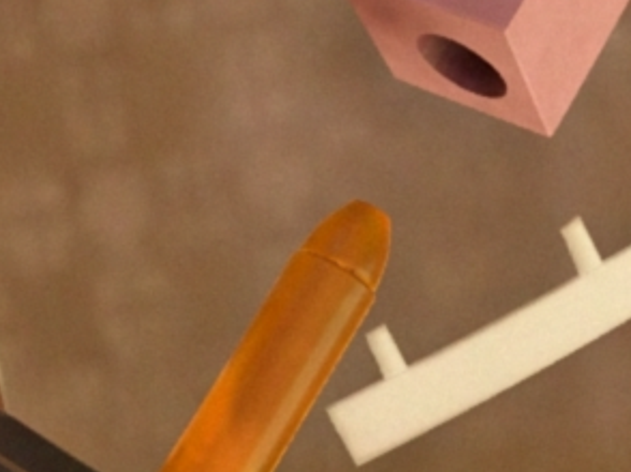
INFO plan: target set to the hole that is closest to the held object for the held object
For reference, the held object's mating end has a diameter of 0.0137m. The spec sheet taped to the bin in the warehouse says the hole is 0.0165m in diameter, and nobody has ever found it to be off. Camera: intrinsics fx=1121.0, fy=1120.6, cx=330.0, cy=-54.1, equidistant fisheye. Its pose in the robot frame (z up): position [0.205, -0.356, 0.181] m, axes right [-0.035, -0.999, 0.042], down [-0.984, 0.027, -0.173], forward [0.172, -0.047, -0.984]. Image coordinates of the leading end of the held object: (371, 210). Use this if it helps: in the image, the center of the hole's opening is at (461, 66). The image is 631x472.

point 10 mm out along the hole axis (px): (428, 118)
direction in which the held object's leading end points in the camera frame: [0.49, -0.75, 0.45]
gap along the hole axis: 27 mm
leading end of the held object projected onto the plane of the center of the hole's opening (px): (463, 67)
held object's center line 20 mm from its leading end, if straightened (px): (297, 322)
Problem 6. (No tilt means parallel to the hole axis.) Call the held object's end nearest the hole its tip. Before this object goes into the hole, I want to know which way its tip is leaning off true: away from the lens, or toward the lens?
Away from the lens
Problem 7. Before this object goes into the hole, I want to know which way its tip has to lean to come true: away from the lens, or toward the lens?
Toward the lens
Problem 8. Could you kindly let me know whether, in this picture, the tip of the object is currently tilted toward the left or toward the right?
The tip is tilted toward the left.
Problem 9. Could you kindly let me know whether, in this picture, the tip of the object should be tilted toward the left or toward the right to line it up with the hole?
The tip should be tilted toward the right.
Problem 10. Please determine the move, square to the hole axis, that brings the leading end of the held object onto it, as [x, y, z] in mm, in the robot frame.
[0.2, 0.3, -0.2]
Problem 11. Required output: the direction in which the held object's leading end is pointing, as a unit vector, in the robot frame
[0.80, -0.53, -0.29]
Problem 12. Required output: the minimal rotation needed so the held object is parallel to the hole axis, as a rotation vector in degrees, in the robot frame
[-3, -3, -3]
